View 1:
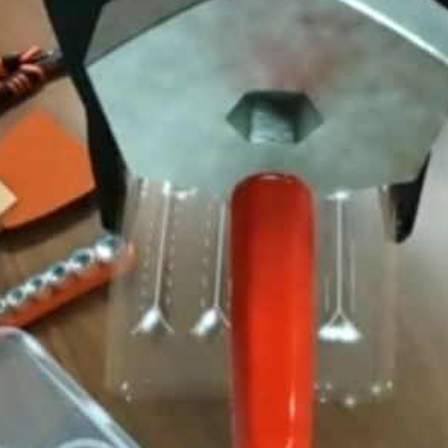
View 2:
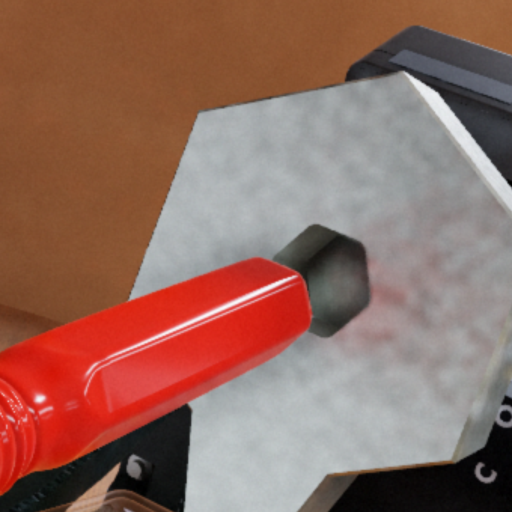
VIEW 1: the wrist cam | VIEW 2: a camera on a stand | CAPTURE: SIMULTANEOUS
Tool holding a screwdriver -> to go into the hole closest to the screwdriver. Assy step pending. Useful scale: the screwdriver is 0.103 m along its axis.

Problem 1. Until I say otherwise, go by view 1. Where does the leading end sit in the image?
(272, 178)
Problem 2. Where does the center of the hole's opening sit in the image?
(274, 118)
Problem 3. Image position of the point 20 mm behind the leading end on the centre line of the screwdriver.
(271, 305)
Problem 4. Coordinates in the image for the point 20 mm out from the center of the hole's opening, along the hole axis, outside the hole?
(272, 223)
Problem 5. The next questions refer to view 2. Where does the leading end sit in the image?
(277, 301)
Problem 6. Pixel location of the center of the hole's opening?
(320, 280)
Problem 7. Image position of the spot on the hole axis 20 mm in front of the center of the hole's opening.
(248, 278)
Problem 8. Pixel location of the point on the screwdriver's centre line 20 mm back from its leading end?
(181, 342)
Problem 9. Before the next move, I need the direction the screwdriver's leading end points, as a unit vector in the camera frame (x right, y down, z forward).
[0.28, -0.18, 0.94]
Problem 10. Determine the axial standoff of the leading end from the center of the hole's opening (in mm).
10.3 mm
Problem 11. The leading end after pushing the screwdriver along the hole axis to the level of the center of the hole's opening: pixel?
(312, 300)
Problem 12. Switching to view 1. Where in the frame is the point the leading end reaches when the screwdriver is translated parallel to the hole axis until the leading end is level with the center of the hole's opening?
(273, 129)
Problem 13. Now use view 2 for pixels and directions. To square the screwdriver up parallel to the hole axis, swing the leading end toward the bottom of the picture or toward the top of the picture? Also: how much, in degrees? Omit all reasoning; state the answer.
down, 12°
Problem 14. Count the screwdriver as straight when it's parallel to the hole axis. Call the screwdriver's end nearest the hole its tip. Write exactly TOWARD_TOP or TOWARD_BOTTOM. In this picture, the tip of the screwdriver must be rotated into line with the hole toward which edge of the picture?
TOWARD_BOTTOM
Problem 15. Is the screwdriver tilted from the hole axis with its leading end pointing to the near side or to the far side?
near side
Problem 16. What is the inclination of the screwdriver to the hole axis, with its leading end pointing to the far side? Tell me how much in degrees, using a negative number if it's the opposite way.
-4
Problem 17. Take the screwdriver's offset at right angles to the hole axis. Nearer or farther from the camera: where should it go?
nearer
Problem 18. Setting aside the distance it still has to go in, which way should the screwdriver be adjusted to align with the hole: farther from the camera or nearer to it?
Nearer
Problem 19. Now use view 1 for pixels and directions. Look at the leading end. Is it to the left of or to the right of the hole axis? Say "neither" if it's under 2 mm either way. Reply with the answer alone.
neither
